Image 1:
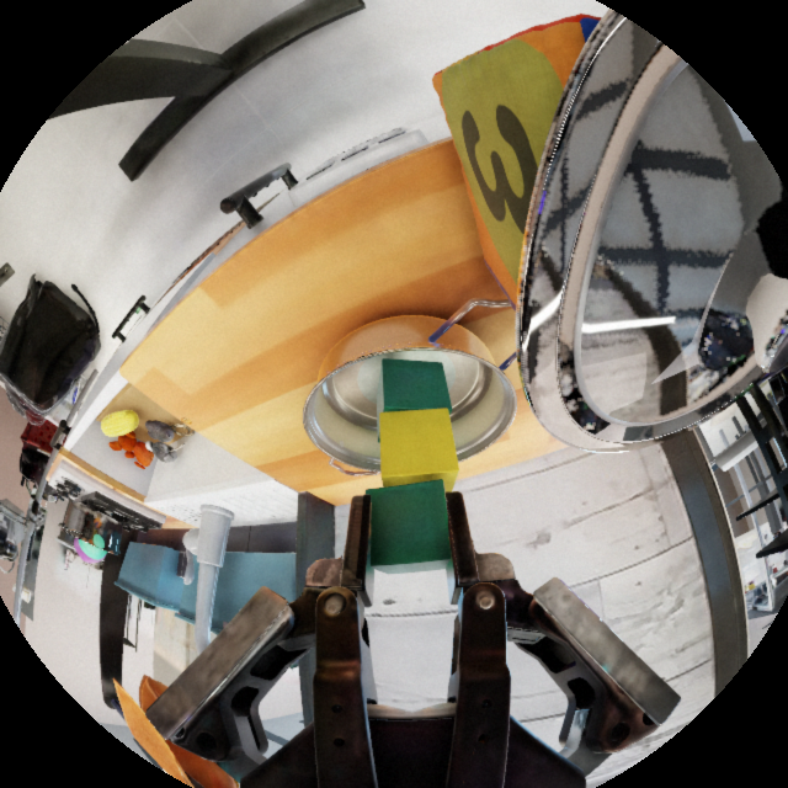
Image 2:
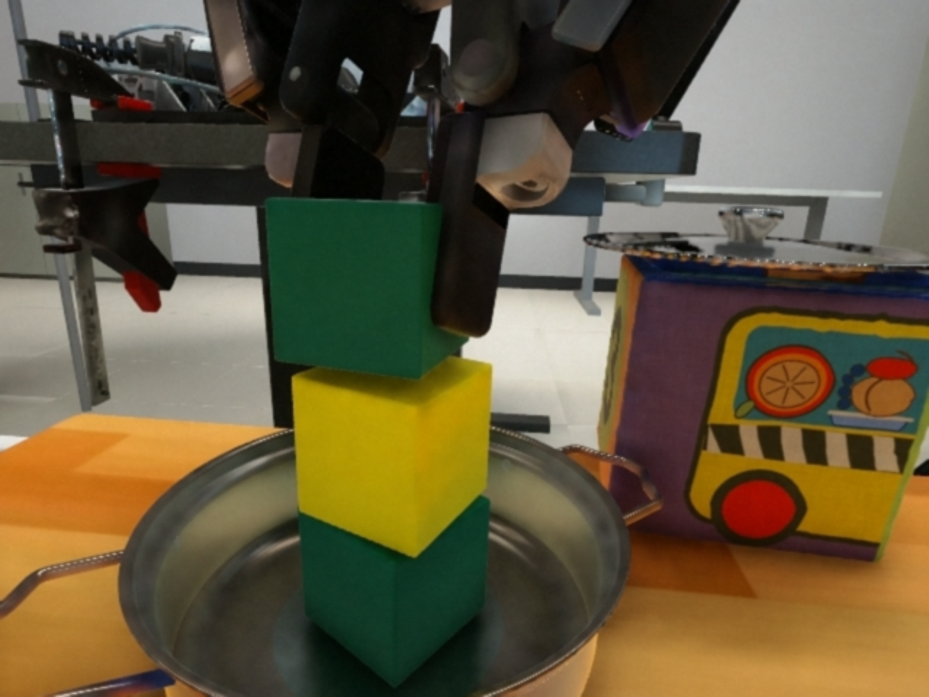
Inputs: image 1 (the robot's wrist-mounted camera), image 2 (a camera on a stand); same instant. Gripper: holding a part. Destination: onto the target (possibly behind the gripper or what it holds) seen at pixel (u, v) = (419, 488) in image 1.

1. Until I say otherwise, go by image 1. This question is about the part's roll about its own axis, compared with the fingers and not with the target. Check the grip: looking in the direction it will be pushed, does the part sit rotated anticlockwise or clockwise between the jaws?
It sits rotated anticlockwise between the jaws.
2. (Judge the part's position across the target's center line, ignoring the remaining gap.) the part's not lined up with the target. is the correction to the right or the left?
to the right
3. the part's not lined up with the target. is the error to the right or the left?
to the left
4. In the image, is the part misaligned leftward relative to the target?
Yes
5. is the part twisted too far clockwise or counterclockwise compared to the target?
counterclockwise
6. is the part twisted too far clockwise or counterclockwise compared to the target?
counterclockwise
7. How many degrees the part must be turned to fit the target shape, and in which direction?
11° clockwise
